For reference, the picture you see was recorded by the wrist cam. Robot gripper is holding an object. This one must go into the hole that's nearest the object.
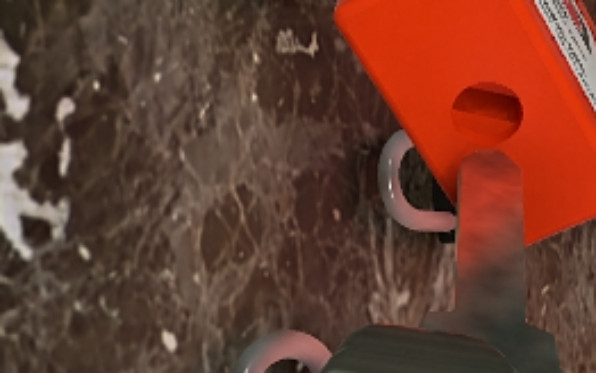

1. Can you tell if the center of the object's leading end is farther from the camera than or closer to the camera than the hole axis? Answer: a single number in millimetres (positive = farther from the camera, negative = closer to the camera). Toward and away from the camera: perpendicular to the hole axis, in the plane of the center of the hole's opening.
+4.8

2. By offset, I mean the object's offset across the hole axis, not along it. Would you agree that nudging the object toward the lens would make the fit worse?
No

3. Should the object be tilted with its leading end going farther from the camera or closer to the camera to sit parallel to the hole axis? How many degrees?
farther, 4°

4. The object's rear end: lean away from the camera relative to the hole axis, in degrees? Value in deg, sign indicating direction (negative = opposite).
+4

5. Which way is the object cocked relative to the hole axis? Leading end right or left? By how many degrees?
0°

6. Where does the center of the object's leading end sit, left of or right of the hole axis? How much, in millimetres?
right, 0.4 mm
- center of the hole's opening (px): [486, 113]
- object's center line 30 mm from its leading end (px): [488, 332]
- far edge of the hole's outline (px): [487, 145]
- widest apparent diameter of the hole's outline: 72 px
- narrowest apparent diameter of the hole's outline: 63 px
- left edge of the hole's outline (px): [450, 114]
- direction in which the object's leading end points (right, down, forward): [0.09, -0.58, 0.81]
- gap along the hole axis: 1.6 mm
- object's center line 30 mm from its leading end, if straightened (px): [491, 317]
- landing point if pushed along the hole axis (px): [490, 149]
